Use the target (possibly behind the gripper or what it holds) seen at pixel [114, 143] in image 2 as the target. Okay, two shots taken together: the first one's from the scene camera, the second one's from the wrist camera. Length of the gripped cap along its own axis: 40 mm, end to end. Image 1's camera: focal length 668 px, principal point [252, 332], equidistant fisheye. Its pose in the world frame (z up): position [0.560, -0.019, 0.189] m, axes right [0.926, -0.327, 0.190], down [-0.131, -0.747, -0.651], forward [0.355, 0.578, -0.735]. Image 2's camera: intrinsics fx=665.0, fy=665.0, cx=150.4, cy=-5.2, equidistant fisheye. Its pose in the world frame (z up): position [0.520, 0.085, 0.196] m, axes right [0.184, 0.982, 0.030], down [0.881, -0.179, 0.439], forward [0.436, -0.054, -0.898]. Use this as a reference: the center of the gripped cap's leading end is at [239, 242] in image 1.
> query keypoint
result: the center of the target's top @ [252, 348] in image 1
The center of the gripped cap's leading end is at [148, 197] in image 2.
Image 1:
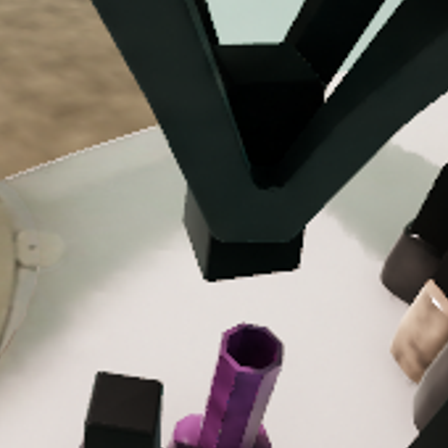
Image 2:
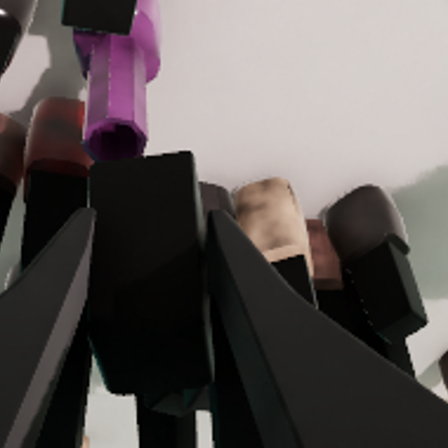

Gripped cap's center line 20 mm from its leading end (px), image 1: [250, 160]
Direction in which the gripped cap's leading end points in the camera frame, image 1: [-0.11, 0.64, 0.76]
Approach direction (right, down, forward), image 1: [-0.19, 0.65, 0.73]
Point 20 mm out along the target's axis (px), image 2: [112, 204]
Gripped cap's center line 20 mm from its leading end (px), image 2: [150, 271]
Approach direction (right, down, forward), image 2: [-0.03, -0.44, 0.90]
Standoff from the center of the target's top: 25 mm
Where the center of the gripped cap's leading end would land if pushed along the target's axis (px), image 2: [145, 120]
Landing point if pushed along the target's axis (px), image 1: [220, 324]
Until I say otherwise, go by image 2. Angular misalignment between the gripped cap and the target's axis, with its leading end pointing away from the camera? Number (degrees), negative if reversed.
+5
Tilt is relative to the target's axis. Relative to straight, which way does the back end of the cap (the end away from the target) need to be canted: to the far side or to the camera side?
Far side
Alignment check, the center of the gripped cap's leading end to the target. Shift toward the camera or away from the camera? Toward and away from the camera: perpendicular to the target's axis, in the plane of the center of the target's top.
Away
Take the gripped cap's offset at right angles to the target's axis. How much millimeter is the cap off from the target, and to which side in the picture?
7 mm to the right
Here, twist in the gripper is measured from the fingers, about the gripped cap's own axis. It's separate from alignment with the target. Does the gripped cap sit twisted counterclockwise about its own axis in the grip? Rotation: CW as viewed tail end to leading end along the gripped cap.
Yes
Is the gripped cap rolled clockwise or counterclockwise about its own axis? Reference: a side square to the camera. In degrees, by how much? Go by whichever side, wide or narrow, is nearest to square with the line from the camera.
8° counterclockwise
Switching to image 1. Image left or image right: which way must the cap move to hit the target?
Image right
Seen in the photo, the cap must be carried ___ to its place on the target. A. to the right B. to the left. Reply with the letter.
A
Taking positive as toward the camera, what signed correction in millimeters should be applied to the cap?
+5 mm
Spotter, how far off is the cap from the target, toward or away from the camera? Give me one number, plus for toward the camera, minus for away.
-5 mm
